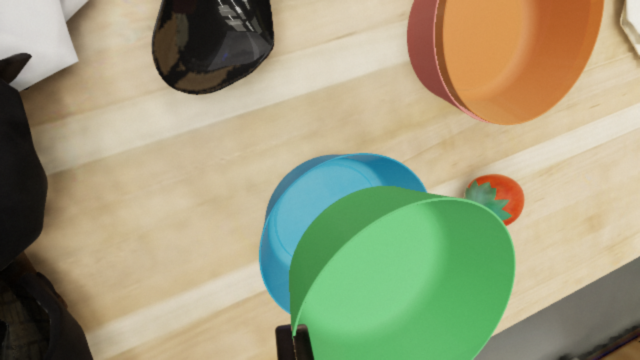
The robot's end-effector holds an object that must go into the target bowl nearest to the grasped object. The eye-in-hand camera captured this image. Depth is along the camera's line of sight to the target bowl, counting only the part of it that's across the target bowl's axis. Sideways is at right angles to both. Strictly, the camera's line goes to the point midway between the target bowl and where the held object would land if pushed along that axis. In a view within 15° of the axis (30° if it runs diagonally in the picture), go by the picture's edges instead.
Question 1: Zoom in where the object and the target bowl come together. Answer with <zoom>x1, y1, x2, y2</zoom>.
<zoom>190, 40, 510, 360</zoom>
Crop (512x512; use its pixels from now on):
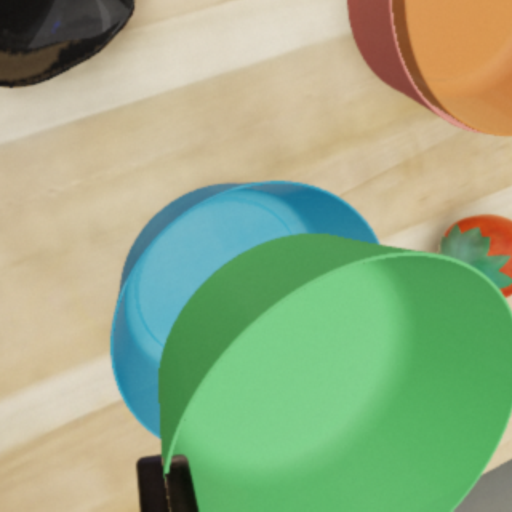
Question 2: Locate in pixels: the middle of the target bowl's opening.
(260, 327)
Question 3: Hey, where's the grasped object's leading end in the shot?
(283, 355)
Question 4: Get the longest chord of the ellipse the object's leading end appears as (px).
263 px
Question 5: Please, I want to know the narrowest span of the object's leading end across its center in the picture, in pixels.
197 px
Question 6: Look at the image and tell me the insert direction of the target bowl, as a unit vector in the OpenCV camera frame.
[-0.32, -0.30, 0.90]
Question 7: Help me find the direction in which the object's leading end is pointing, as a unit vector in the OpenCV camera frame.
[-0.35, -0.33, 0.88]
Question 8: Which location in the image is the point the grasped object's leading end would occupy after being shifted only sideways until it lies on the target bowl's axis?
(282, 352)
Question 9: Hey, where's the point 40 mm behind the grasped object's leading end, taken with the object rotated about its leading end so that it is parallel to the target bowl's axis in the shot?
(342, 422)
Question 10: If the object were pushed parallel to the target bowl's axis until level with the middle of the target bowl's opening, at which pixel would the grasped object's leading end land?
(261, 329)
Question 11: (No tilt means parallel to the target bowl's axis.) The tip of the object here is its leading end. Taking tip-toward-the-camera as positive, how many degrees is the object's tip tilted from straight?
3.2 degrees
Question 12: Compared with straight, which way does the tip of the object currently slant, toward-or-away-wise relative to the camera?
Toward the camera
